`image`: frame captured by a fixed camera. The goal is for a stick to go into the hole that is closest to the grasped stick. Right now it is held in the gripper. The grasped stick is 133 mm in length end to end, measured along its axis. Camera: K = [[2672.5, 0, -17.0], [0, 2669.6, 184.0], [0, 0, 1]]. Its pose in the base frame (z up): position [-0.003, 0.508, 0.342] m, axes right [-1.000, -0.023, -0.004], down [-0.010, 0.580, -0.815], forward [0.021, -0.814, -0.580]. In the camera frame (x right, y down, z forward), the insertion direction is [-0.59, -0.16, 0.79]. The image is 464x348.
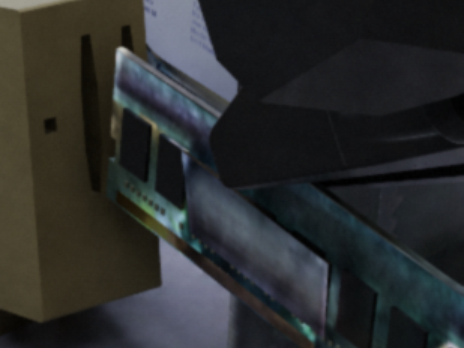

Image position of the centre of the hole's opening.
[91, 115]

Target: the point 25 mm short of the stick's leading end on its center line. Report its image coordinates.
[183, 174]

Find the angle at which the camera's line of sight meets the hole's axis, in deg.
39.3

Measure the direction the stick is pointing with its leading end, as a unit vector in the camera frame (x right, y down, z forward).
[-0.46, -0.40, 0.79]

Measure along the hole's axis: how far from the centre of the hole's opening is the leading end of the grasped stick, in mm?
6.9 mm

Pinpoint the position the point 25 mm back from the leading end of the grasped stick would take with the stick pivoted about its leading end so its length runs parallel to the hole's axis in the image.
[200, 142]

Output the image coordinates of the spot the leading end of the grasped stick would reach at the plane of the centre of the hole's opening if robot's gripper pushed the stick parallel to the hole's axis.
[91, 117]

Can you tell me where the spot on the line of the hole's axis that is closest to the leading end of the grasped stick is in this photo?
[113, 120]

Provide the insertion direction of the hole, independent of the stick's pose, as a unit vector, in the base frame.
[0.60, -0.73, -0.33]

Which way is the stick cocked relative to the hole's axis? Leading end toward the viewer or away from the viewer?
Away

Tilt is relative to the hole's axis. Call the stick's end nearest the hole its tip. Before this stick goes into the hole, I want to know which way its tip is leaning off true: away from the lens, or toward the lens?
Away from the lens

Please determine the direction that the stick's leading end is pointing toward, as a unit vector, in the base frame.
[0.48, -0.86, -0.14]

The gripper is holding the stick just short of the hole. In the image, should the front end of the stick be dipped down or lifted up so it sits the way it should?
down

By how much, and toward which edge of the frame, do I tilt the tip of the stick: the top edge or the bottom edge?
14.7° toward the bottom edge
